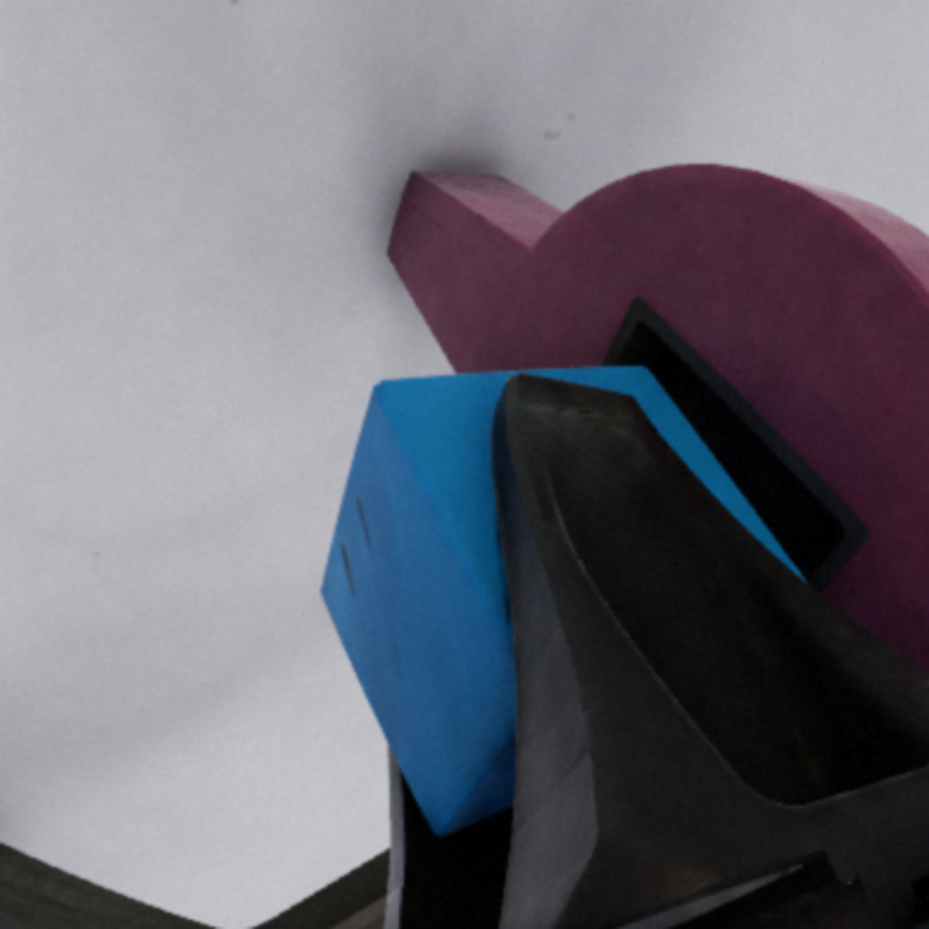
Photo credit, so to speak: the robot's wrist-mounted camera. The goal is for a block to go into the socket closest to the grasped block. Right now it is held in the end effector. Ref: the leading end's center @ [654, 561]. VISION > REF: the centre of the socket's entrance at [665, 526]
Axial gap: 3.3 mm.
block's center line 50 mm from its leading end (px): [398, 630]
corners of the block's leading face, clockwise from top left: [647, 362], [818, 591], [662, 738], [540, 540]
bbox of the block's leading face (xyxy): [540, 362, 818, 738]
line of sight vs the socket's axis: 45°
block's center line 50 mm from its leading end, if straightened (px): [409, 652]
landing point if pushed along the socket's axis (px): [667, 556]
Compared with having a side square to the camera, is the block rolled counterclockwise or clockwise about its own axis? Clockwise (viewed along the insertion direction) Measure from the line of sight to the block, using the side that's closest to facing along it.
counterclockwise
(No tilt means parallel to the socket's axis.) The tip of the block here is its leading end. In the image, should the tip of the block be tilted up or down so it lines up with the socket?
up
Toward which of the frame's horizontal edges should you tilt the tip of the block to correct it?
Toward the top edge
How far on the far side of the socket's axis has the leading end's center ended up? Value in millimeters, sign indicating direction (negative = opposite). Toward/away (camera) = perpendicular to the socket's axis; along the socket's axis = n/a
2
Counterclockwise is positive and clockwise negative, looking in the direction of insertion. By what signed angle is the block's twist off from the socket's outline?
-4°
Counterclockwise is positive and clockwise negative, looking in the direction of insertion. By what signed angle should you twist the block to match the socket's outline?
+4°
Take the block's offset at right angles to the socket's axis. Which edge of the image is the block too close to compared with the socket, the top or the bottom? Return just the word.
bottom
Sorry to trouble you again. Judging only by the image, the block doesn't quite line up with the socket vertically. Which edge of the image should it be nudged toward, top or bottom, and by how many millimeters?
Top, 5 mm
